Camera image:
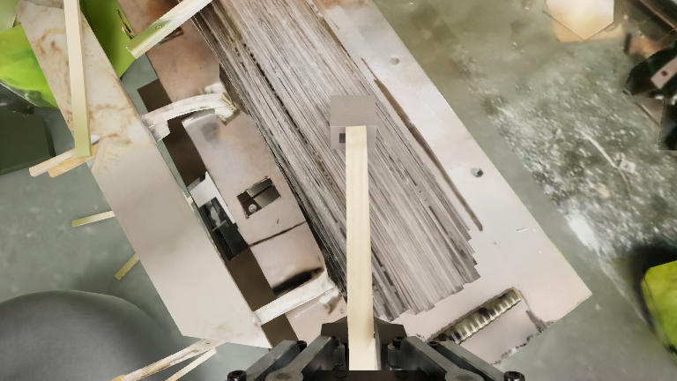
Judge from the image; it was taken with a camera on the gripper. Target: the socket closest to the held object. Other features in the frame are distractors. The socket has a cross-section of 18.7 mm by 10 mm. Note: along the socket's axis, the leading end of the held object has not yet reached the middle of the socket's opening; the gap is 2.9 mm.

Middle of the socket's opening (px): x=351, y=138
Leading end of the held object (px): x=355, y=128
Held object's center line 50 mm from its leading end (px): x=357, y=192
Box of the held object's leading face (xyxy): [345, 125, 366, 131]
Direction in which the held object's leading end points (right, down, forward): [0.00, -0.90, 0.43]
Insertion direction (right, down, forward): [0.00, -0.79, 0.61]
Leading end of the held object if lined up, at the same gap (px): x=351, y=141
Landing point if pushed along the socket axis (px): x=355, y=125
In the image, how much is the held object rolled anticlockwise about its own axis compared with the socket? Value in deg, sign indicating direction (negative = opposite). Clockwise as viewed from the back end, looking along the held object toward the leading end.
7.2
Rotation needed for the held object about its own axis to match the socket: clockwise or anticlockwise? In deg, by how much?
Clockwise, 7.2°
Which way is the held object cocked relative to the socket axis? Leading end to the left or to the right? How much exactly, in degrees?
Right, 0.7°
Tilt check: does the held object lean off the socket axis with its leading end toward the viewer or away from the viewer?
Toward
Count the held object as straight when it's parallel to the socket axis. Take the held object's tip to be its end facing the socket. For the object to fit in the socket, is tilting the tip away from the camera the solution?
Yes
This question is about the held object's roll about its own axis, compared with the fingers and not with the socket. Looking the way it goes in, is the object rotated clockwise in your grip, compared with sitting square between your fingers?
No
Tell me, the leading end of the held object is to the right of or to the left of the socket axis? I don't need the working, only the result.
Right
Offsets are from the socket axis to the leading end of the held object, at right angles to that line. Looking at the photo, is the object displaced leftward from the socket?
No
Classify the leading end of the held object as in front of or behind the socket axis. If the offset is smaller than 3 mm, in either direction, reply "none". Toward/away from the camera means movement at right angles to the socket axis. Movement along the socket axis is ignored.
In front
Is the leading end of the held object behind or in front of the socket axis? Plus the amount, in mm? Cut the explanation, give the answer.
In front, 12 mm
